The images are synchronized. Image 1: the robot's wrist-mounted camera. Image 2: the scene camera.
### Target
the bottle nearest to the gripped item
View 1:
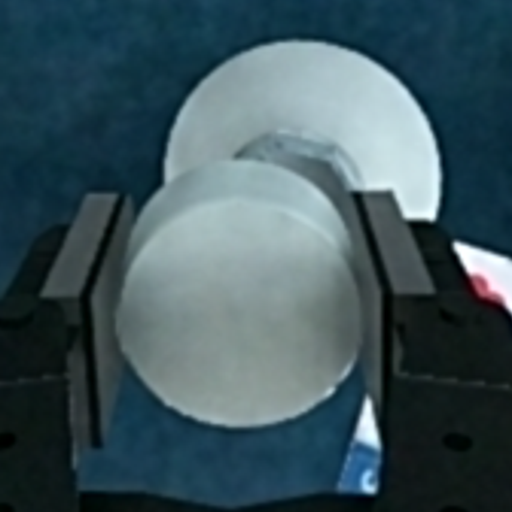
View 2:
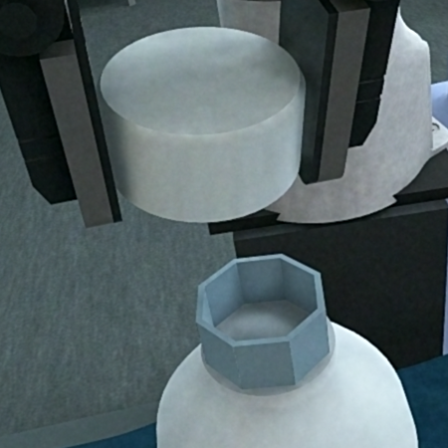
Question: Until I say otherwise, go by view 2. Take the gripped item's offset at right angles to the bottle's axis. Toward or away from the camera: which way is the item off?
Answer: Toward the camera
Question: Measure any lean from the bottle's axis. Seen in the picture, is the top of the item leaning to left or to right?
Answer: right
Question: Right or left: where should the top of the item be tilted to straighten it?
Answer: left
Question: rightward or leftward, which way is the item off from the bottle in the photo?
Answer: leftward
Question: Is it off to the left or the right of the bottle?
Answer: left
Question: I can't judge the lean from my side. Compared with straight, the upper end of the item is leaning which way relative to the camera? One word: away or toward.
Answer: toward
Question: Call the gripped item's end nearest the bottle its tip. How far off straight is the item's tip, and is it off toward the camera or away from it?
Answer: 9°, away from the camera
